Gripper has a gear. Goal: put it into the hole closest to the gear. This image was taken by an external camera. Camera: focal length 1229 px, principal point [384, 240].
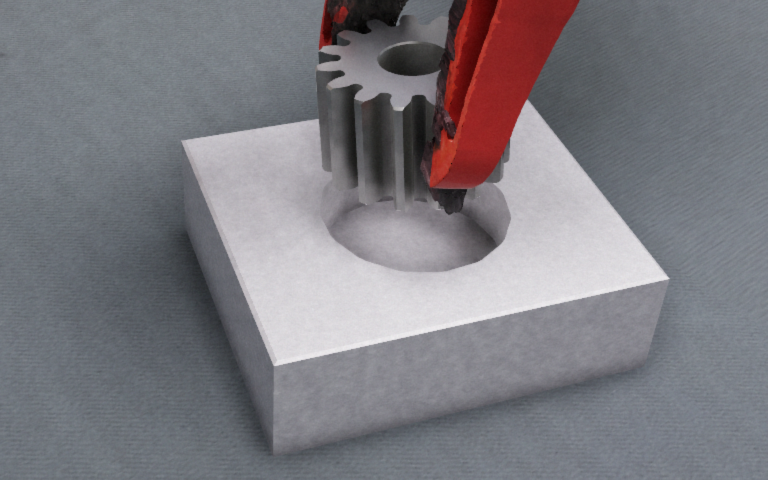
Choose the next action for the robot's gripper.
Tilt the gear's top 5.7° to the right and 3.4° nearer to the camera, pivoting on its lower end. Shift the gear 0.12 cm to the right and 0.21 cm further from the camera. Then slide it straight in.
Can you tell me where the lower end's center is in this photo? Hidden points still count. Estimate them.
[415, 158]
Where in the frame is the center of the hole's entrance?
[415, 208]
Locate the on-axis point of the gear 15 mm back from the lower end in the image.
[414, 101]
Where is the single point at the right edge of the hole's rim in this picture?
[510, 218]
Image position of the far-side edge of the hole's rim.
[420, 152]
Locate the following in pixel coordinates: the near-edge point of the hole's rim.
[409, 272]
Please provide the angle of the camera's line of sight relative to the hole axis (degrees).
51.3
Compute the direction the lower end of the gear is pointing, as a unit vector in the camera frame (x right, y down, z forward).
[0.03, 0.80, 0.60]
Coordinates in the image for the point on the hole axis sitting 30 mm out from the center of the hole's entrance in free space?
[426, 103]
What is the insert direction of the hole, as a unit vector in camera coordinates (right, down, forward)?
[-0.06, 0.76, 0.65]
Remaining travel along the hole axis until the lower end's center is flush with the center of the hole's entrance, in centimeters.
1.61 cm
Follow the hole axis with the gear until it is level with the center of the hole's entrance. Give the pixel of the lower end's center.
[409, 213]
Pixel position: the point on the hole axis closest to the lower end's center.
[420, 153]
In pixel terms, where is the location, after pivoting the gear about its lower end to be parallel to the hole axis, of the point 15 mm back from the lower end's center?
[420, 103]
